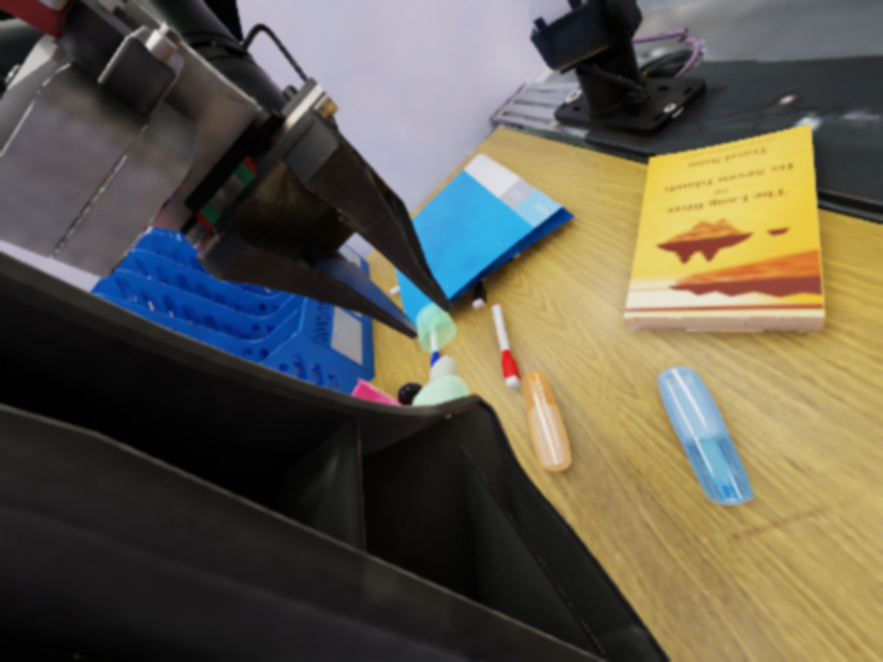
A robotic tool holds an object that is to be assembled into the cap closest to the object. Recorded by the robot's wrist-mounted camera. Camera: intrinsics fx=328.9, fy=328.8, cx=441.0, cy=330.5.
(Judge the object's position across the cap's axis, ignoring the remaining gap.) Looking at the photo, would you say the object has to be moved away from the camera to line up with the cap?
Yes
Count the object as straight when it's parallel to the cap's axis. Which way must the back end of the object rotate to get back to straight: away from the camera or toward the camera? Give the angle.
Away from the camera, 8°
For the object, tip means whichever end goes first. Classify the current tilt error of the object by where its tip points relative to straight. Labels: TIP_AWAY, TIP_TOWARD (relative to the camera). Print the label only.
TIP_AWAY
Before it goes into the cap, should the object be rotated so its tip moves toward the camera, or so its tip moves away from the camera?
It should be rotated so its tip moves toward the camera.
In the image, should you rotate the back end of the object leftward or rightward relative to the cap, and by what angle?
Rightward, 14°
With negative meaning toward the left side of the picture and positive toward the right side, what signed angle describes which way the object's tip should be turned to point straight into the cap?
-14°
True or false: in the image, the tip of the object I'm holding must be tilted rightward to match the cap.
False
